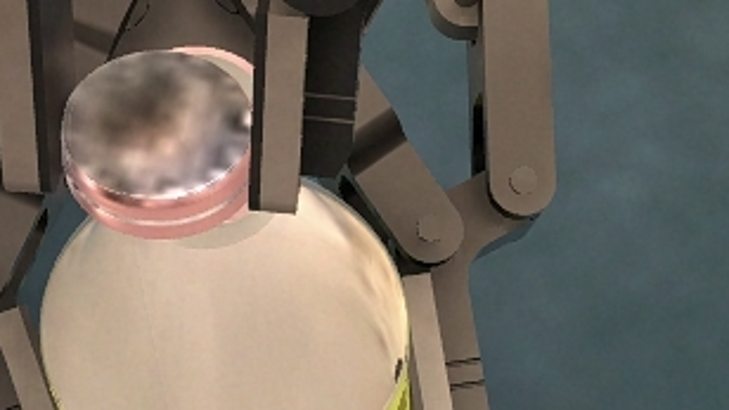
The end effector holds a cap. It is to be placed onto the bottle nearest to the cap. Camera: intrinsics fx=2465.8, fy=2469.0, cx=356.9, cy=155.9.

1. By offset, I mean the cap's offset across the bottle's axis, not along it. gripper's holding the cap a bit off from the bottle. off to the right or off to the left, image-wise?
to the left

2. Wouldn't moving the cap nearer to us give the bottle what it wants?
No

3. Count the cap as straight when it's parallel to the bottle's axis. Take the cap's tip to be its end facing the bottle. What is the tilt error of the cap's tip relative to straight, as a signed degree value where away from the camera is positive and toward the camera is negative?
-3.9°

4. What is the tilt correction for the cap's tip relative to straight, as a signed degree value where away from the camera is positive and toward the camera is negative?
+3.9°

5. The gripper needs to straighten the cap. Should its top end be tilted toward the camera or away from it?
toward
